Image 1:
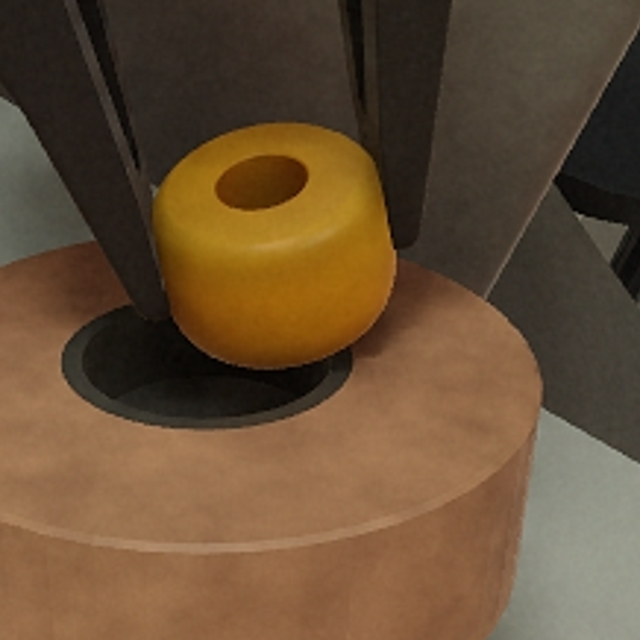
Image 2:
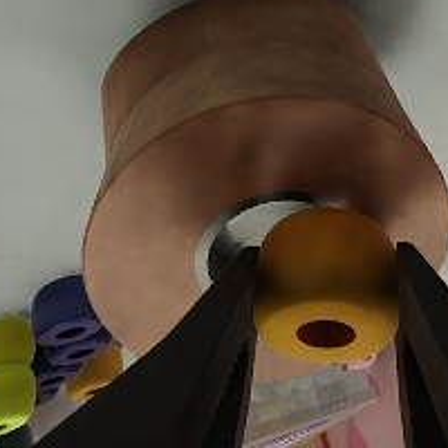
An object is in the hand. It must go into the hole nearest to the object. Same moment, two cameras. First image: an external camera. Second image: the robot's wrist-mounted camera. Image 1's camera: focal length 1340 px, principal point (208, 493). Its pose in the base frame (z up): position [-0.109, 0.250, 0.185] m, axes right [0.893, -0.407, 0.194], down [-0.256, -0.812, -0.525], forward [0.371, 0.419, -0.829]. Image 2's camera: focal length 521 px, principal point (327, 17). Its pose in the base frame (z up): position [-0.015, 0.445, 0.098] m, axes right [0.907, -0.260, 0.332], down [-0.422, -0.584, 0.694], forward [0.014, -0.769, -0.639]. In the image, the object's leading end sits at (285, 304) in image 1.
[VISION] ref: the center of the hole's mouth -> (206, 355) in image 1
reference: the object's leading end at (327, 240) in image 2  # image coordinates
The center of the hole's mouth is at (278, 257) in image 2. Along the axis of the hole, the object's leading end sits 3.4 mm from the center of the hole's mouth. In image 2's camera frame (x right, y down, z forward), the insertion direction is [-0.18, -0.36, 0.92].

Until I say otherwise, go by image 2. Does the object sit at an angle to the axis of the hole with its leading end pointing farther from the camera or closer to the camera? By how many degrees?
12° closer

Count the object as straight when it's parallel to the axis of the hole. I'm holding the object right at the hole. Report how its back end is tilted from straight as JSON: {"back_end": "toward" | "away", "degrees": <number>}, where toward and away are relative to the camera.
{"back_end": "away", "degrees": 12}

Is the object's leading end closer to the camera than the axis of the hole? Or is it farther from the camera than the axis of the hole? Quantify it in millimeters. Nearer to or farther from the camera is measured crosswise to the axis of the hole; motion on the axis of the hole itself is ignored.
5.0 mm closer

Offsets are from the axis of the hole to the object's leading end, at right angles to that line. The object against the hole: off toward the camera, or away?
toward the camera

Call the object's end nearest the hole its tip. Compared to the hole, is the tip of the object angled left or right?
Right.

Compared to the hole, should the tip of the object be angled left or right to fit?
Left.

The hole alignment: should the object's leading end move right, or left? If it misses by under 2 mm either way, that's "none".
left

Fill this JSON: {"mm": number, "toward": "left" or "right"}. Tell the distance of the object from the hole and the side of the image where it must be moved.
{"mm": 10.8, "toward": "left"}

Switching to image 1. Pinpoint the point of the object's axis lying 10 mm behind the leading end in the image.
(272, 240)

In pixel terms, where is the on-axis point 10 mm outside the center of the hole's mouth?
(206, 279)

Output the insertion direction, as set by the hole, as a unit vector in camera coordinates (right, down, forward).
[0.01, 0.83, 0.55]

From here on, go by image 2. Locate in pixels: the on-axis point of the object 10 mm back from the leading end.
(326, 288)

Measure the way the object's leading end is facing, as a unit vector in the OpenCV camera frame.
[0.02, -0.57, 0.82]

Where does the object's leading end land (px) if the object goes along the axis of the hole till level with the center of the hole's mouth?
(325, 228)

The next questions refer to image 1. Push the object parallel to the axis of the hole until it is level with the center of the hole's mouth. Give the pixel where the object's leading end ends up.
(284, 329)

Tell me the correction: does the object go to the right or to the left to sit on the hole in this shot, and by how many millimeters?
To the left, 9.5 millimeters

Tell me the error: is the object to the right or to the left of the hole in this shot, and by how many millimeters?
To the right, 9.5 millimeters

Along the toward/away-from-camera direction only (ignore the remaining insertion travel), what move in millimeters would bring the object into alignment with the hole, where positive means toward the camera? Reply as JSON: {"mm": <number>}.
{"mm": 7.2}
